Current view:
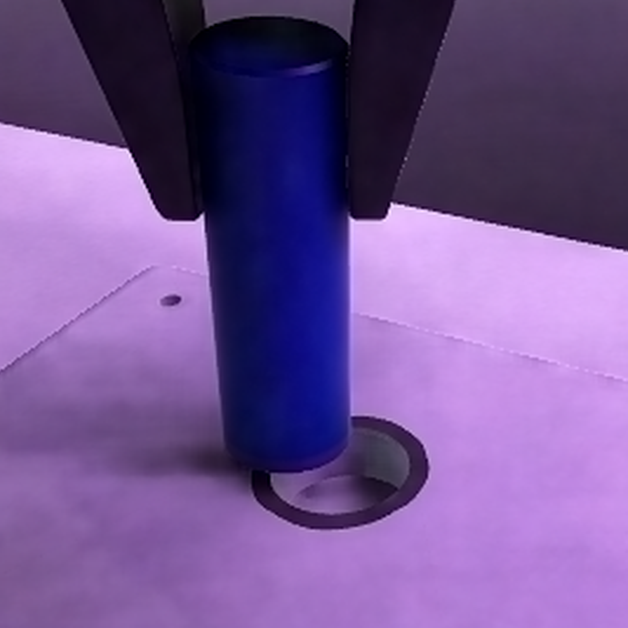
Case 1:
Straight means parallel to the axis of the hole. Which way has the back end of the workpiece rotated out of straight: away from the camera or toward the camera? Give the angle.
Toward the camera, 2°
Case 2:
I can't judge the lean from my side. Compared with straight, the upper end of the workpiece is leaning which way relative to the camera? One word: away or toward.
toward
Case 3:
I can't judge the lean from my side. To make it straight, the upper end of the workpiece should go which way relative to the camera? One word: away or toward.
away
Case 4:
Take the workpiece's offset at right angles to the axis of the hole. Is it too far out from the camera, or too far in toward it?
Too far out from the camera, 5.4 mm.
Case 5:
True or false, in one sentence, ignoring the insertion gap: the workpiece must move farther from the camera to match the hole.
False, it must not move farther from the camera.
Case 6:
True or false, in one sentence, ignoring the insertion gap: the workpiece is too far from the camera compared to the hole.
True, it is too far from the camera.
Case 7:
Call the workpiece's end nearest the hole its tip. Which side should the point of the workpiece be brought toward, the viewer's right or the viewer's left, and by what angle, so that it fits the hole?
The viewer's right, 5°
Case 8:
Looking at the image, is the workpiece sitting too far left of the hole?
Yes
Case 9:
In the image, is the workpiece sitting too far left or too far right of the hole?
Left
